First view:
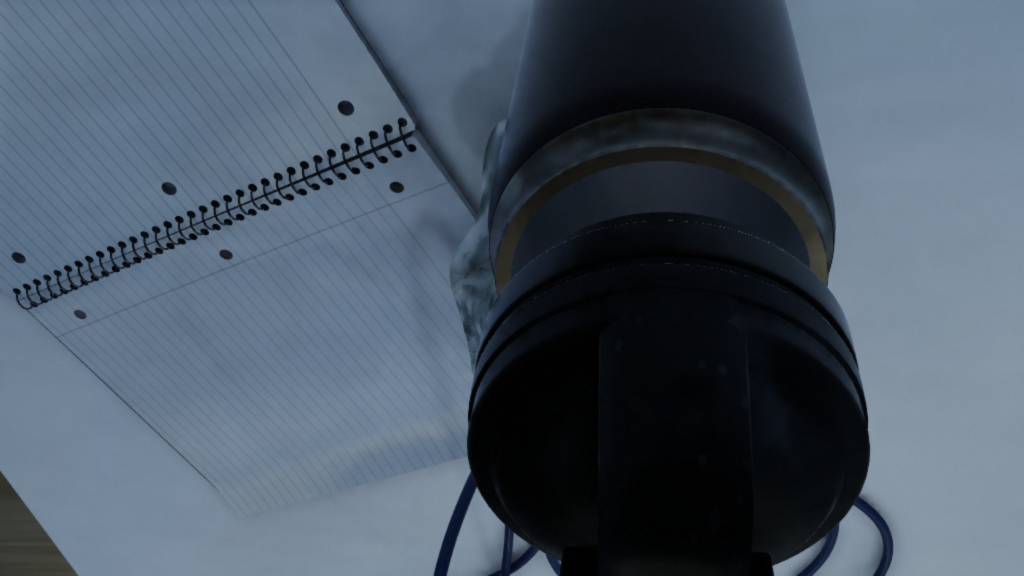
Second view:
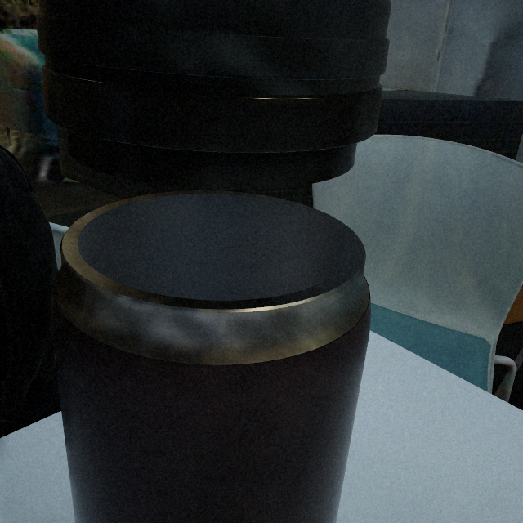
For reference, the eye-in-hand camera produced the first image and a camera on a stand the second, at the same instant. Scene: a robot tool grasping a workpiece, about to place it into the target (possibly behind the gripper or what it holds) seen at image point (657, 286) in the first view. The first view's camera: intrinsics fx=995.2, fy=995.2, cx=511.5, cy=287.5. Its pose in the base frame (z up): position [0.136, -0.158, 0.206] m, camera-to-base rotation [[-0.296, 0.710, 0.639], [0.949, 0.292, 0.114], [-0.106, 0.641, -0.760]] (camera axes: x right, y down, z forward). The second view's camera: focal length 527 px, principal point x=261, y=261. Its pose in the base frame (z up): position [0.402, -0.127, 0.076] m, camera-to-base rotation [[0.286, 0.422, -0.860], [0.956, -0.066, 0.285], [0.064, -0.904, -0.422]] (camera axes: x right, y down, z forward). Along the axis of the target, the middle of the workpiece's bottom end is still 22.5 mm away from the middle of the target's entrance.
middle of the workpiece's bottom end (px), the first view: x=661, y=342
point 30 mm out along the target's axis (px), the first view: x=658, y=376
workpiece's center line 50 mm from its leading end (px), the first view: x=663, y=532
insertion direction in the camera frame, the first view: [0.11, -0.64, 0.76]
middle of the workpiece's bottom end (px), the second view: x=215, y=147
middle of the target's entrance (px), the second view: x=217, y=235
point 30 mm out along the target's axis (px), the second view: x=220, y=119
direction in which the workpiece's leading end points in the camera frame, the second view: [-0.06, 0.91, 0.42]
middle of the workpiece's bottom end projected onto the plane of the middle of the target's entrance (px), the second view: x=213, y=231
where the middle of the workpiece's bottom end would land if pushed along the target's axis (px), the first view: x=660, y=276
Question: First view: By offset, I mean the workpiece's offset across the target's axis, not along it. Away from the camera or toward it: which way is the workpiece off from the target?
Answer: toward
